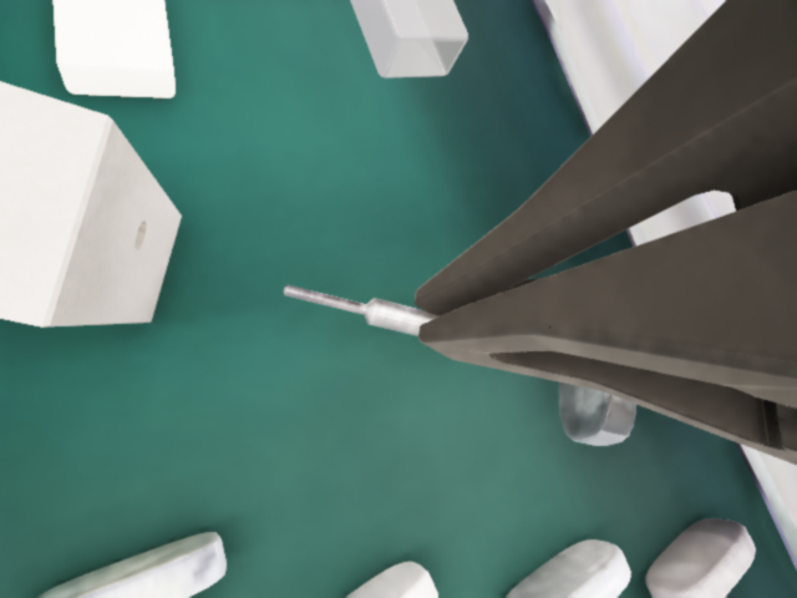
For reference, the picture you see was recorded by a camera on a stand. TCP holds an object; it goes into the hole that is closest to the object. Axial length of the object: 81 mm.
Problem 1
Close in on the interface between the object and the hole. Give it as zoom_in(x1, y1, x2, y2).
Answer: zoom_in(0, 140, 380, 520)
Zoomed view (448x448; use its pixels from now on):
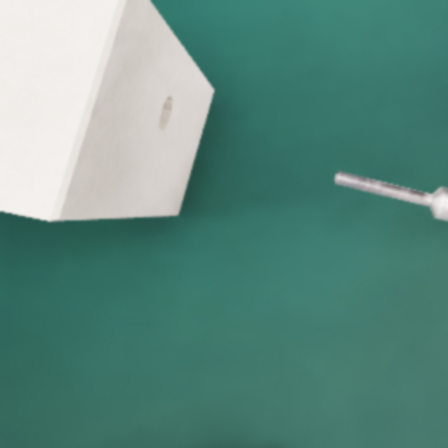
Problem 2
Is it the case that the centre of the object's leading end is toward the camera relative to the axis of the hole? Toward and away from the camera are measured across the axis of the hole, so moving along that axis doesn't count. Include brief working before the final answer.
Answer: Leading end at (335, 176), hole at (166, 113)
Gap along the axis ≈ 29.7 mm
Pushed straight in, it lands at (155, 131)
Its miss has a component of 5.7 px toward the camera
Scale that way ≈ 1.55 px/mm
Offset = 5.7 / 1.55 = 3.7 mm
So: Yes
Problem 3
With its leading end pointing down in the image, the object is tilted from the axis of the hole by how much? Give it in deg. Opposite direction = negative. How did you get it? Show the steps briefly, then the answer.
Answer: Leading end at (335, 176)
20 mm back along its center line: (442, 203)
If it were straight, that would be at (441, 204)
The difference has a component of 1.0 px up in the image
At about 5.38 px/mm, that's 1.0 / 5.38 = 0.2 mm
Its rear end leans asin(0.2 / 20) = 1° that way, so its leading end points down in the image
So: +1
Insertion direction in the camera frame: [-0.93, -0.25, -0.26]
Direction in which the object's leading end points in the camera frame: [-0.94, -0.24, -0.24]
